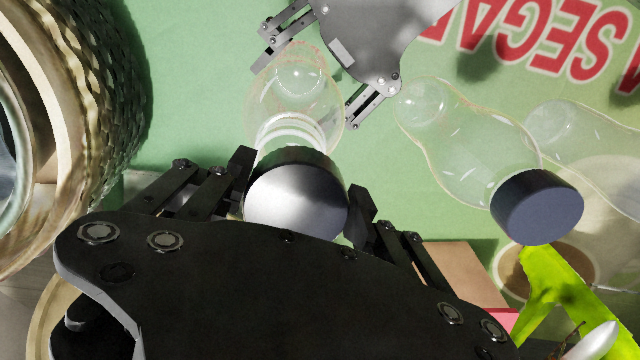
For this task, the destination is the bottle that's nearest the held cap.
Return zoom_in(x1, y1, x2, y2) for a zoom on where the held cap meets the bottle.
zoom_in(180, 90, 370, 280)
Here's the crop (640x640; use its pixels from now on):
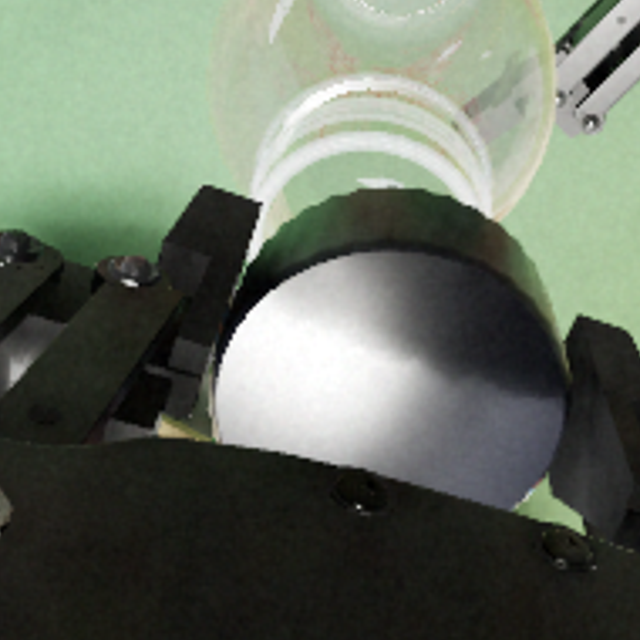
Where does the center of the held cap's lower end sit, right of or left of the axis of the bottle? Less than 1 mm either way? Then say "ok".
Right
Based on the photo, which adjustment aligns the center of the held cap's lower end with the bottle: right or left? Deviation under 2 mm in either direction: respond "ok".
Left
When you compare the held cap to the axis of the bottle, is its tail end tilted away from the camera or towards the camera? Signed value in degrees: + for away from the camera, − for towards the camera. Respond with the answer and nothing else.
-5
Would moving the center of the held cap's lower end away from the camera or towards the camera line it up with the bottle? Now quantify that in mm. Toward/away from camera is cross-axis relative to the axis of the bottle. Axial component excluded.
Towards, 3.6 mm
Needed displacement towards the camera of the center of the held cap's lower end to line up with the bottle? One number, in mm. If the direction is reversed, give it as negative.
3.6
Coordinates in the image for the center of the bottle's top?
[368, 250]
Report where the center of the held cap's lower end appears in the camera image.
[393, 339]
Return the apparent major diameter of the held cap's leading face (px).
323 px
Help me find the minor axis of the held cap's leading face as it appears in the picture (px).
287 px
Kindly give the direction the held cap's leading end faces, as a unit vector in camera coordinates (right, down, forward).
[-0.06, -0.42, 0.91]
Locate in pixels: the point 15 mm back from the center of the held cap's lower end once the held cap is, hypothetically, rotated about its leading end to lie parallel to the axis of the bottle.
[390, 410]
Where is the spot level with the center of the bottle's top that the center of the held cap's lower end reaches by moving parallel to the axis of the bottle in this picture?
[396, 276]
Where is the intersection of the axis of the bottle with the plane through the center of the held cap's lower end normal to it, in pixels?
[361, 312]
